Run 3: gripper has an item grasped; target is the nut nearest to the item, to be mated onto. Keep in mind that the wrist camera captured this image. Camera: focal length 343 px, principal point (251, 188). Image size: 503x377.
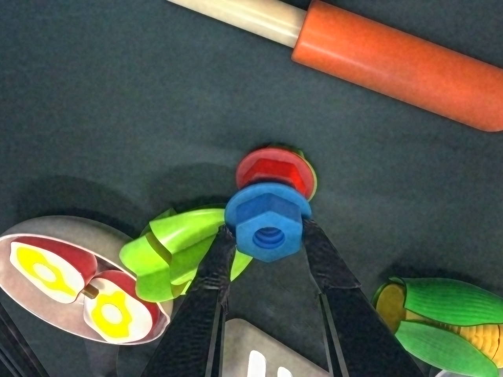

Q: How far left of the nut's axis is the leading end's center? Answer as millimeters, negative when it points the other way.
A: -0.5
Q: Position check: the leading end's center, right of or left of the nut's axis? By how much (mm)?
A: Right, 0.5 mm
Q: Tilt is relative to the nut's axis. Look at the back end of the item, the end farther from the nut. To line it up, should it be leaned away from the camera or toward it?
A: Away
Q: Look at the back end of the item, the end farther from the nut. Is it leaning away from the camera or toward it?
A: Toward it
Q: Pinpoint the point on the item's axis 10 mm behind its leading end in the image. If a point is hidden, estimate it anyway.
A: (268, 233)
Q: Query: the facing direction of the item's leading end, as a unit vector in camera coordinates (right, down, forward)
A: [-0.01, -0.62, 0.79]
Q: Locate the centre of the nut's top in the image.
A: (270, 199)
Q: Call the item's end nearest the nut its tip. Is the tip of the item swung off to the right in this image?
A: No.
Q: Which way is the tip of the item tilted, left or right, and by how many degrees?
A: Left, 11 degrees
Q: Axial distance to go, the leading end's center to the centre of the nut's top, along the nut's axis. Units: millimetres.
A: 7.0 mm
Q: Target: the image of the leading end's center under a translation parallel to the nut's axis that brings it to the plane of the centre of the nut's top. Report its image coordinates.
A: (270, 203)
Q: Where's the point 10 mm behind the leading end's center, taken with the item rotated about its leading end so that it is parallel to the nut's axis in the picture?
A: (263, 233)
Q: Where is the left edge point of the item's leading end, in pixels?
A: (224, 210)
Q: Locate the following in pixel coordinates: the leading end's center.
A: (267, 215)
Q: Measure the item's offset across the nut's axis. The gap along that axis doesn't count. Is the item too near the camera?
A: No
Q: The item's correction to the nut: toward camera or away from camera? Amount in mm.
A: Toward camera, 2.6 mm.
